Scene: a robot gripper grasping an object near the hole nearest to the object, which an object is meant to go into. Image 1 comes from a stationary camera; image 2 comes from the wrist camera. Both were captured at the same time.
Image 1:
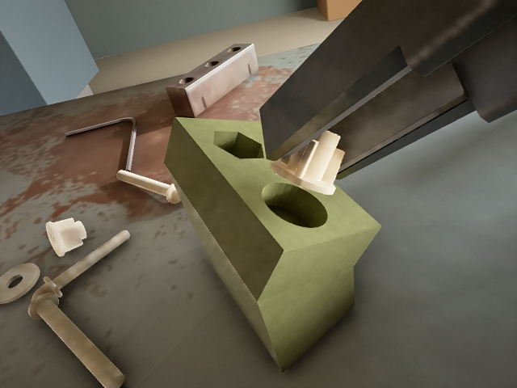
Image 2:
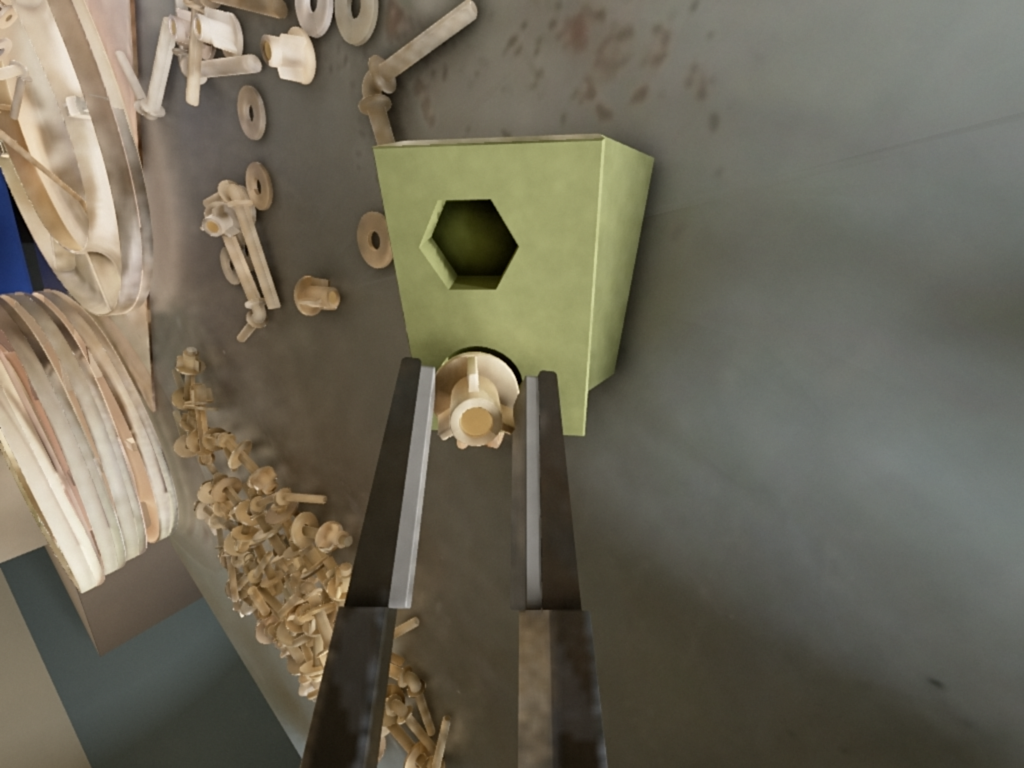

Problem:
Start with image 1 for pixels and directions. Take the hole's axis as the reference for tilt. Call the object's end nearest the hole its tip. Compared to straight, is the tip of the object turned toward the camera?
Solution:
Yes
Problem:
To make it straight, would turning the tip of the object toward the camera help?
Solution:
No
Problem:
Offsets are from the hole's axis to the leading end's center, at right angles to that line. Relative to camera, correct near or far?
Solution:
Near
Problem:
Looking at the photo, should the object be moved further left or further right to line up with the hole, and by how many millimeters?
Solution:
Further right, 2 mm
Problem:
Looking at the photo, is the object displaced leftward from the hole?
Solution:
Yes
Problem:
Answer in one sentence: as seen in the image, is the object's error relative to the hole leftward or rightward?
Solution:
Its error is leftward.
